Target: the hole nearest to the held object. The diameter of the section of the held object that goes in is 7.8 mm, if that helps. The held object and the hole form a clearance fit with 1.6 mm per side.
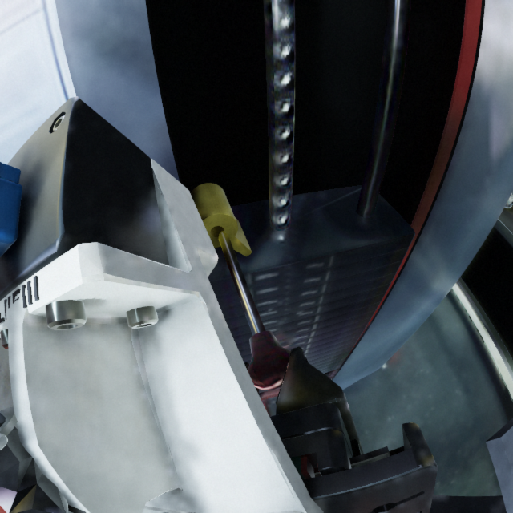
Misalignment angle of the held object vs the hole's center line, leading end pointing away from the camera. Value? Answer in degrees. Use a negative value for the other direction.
-4
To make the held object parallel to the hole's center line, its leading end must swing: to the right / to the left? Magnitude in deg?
Right, 1 degree
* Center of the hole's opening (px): (217, 231)
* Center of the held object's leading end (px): (221, 233)
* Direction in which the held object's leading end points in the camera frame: [-0.33, -0.73, 0.61]
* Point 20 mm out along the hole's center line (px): (222, 248)
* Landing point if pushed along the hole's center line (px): (221, 230)
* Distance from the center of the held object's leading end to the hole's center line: 0.003 m
